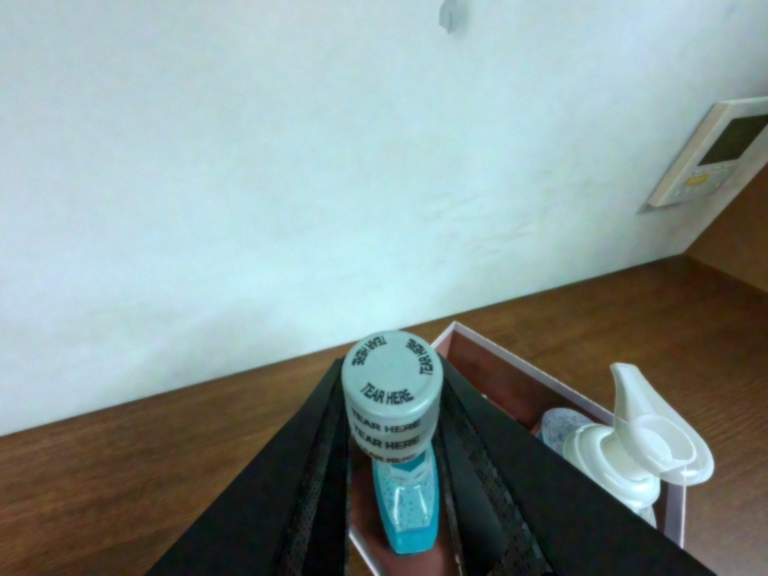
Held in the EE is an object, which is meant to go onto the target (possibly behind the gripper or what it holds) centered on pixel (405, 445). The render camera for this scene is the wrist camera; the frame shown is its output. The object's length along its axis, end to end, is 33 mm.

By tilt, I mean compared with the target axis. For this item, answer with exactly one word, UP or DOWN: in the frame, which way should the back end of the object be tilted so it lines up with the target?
DOWN
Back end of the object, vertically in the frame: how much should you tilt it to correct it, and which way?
5.0°, down
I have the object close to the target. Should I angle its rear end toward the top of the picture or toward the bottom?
Bottom
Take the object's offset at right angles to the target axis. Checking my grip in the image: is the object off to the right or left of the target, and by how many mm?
Left, 6.1 mm
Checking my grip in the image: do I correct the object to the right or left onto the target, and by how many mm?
Right, 6.1 mm
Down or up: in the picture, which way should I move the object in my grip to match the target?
up
